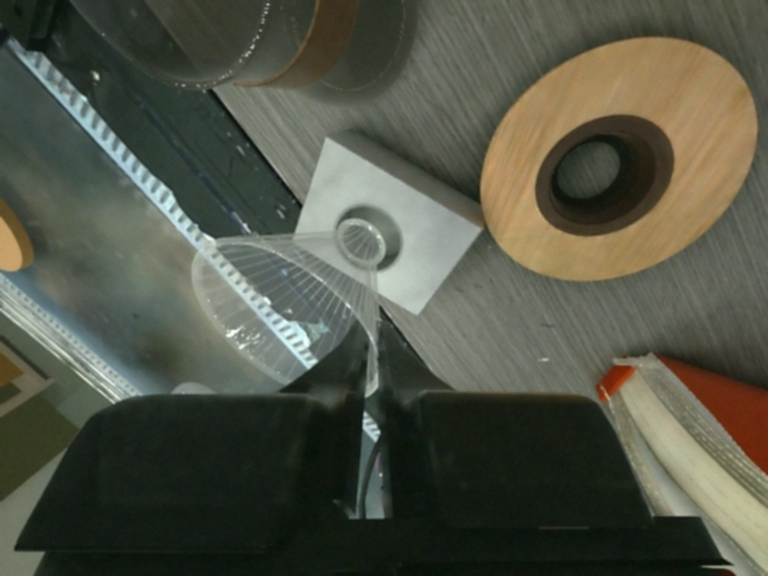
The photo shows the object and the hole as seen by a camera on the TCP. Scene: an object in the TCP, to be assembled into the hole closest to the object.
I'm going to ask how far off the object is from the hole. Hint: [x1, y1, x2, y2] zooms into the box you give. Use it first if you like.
[240, 160, 480, 400]
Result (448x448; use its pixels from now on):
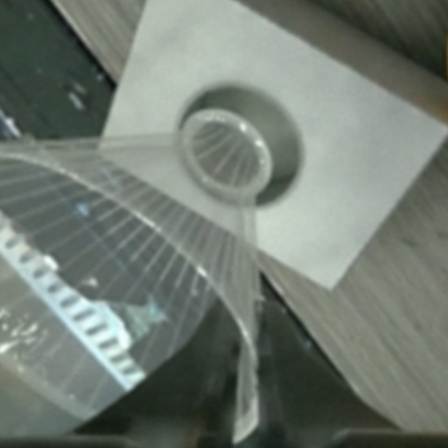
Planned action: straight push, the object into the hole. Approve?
Not yet. Swing the object's back end 6.3° right and 9.0° up in the image, pivoting on its leading end. Shift the object 3.5 mm down in the image. Then push it straight in.
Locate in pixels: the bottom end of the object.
(226, 153)
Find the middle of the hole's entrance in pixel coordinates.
(237, 150)
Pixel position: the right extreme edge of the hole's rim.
(300, 157)
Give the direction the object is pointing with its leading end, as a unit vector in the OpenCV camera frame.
[0.39, -0.61, 0.69]
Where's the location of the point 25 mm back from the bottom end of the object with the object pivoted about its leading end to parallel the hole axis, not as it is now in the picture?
(197, 185)
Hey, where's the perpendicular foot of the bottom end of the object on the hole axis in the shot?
(225, 163)
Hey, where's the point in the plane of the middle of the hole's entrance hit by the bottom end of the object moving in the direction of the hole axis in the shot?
(238, 141)
